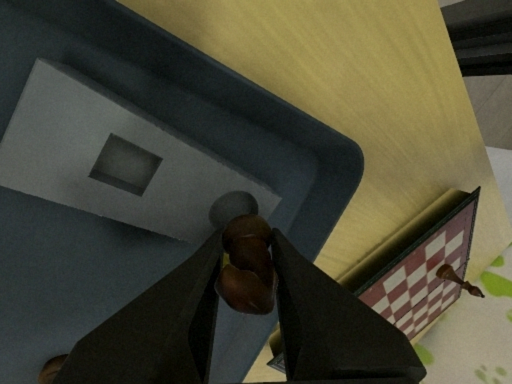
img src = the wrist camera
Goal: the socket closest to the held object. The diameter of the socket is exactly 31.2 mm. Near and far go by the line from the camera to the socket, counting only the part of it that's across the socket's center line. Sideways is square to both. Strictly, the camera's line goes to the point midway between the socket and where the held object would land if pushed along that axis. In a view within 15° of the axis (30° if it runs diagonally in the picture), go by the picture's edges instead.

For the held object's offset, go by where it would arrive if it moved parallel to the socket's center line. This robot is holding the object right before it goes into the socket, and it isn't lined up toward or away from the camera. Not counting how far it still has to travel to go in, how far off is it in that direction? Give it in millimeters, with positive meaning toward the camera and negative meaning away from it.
-8.4 mm
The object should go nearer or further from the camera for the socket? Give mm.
Nearer, 8.4 mm.
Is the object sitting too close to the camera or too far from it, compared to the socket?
Too far
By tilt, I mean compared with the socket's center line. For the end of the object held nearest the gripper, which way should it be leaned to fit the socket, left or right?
right
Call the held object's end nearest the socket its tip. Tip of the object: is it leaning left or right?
Right.
